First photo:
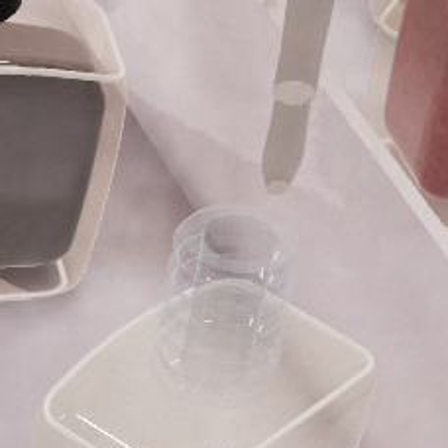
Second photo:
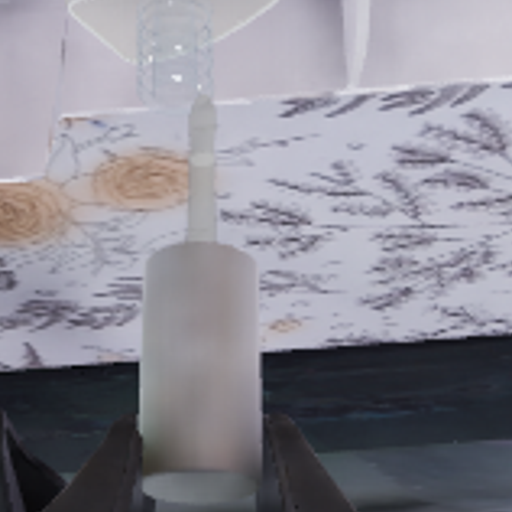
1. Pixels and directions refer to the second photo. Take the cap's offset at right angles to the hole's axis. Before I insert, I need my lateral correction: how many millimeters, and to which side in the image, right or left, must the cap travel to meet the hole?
3.9 mm, left
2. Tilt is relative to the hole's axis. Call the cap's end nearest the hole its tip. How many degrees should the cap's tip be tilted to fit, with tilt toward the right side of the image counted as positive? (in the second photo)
-2°
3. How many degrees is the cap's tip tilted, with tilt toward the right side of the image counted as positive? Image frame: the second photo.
2°
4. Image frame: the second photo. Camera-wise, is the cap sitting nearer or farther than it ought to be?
nearer
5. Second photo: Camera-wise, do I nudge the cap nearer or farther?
farther
